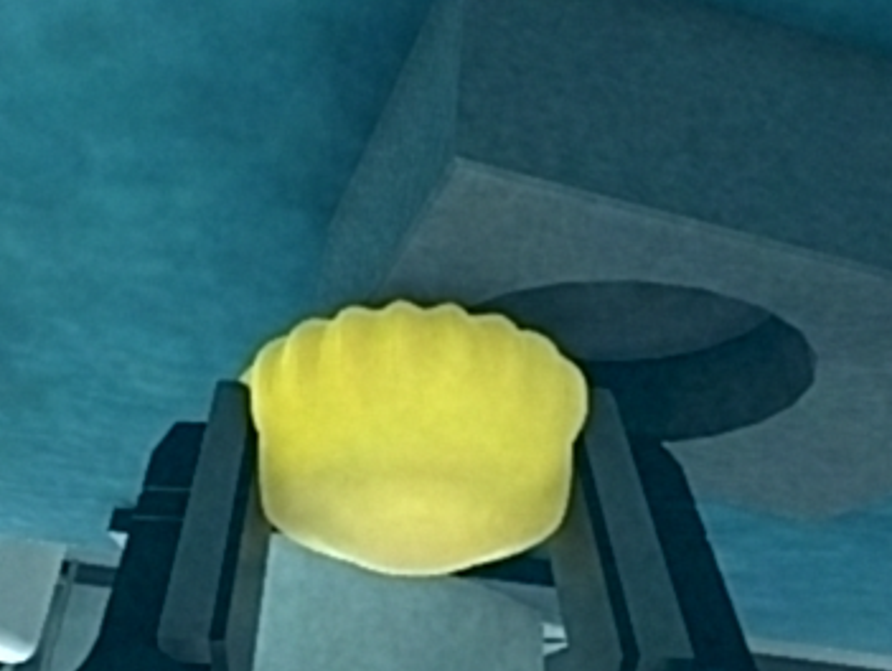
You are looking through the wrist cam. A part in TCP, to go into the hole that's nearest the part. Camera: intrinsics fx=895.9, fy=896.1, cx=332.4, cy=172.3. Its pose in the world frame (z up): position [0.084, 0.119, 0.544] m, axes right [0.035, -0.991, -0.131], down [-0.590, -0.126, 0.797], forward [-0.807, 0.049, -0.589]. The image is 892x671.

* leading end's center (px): (410,386)
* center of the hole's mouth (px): (609,375)
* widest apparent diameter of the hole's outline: 393 px
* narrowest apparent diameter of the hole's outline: 164 px
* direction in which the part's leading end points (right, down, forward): [0.05, -0.74, 0.67]
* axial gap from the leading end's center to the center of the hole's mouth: 2.7 mm
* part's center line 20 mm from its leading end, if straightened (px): (397,538)
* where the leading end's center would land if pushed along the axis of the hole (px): (411,368)

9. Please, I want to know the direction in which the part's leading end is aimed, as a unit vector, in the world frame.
[-0.10, 0.08, -0.99]

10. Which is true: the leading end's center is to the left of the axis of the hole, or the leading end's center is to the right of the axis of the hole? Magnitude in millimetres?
left, 26.1 mm

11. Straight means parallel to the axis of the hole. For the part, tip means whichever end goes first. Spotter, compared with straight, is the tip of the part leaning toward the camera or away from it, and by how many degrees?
Away from the camera, 5°

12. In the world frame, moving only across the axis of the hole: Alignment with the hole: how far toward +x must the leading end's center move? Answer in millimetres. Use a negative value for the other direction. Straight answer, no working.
6.3

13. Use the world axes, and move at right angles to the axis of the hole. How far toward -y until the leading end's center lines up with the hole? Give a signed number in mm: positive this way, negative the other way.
25.4

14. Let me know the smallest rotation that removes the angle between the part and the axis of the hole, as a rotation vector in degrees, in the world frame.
[-5, -6, 0]

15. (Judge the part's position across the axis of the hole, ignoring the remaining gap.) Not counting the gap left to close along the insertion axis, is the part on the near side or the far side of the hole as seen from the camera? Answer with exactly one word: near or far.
far

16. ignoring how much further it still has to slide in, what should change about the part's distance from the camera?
make it closer

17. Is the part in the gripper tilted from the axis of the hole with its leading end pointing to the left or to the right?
left

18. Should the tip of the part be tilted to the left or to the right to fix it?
The tip should be tilted to the right.
